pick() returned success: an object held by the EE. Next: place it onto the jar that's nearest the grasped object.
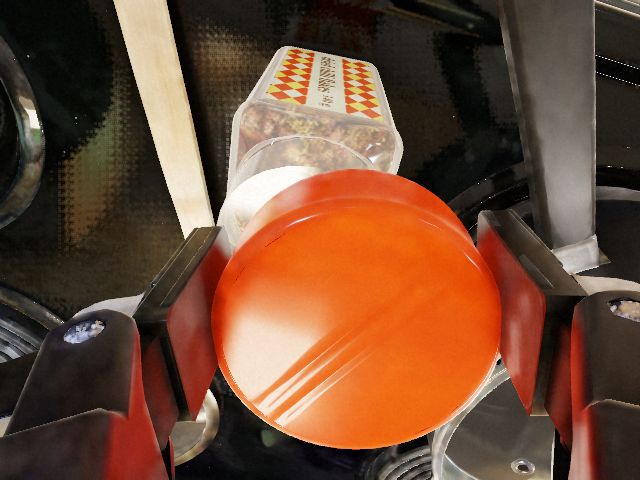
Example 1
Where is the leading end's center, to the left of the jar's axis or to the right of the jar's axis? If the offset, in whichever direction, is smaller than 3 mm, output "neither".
right
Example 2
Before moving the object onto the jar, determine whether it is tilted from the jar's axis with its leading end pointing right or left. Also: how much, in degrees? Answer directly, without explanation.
right, 2 degrees
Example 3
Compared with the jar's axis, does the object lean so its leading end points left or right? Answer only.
right
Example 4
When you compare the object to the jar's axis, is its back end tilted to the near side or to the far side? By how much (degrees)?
near side, 11 degrees
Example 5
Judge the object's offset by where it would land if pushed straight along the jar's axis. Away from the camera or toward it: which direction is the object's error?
Toward the camera.
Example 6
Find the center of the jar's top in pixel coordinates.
(301, 246)
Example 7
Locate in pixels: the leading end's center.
(352, 289)
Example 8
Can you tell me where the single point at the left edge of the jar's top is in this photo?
(215, 243)
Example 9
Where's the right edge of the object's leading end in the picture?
(477, 295)
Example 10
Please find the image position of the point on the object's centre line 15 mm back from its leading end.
(353, 323)
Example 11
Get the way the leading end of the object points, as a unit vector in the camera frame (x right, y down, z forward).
[0.05, -0.36, 0.93]
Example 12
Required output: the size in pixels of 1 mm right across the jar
3.4
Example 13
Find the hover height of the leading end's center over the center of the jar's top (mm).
27.8 mm
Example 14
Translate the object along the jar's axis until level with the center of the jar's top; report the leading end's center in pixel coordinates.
(349, 227)
